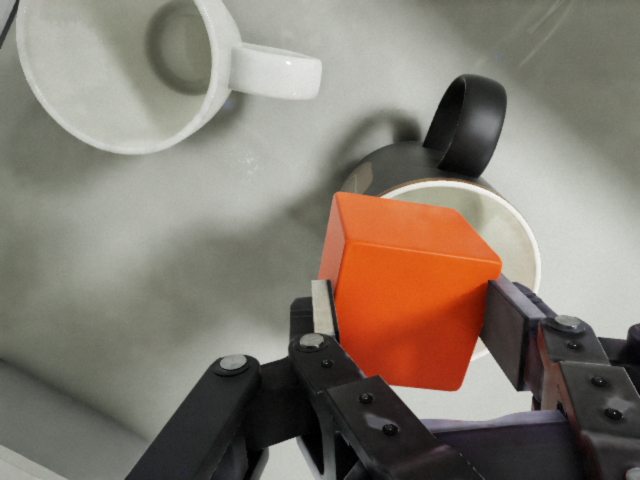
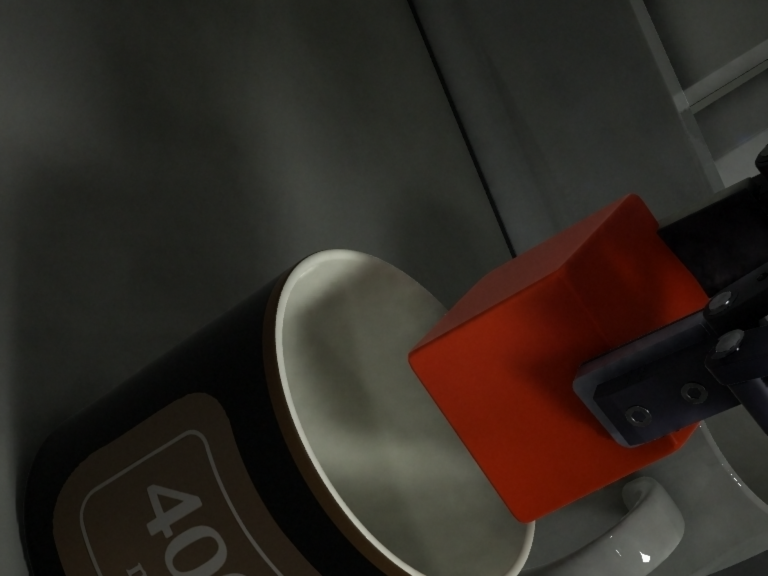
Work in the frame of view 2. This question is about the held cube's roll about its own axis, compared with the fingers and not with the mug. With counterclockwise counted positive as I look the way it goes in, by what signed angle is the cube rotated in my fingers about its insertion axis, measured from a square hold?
-13.0°
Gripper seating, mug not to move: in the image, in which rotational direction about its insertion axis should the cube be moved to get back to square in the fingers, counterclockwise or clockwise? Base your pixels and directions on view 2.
Counterclockwise
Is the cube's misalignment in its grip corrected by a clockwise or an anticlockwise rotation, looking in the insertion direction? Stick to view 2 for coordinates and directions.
Anticlockwise
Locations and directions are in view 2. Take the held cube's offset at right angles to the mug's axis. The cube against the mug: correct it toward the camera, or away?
toward the camera
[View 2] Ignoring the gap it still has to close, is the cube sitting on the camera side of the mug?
No
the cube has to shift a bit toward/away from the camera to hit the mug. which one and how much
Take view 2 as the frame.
toward, 27 mm
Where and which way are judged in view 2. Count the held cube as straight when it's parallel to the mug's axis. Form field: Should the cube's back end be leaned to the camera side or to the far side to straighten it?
The back end should be leaned 4.8° to the far side.
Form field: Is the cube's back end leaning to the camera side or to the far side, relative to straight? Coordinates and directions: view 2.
The back end leans 4.8° to the camera side.
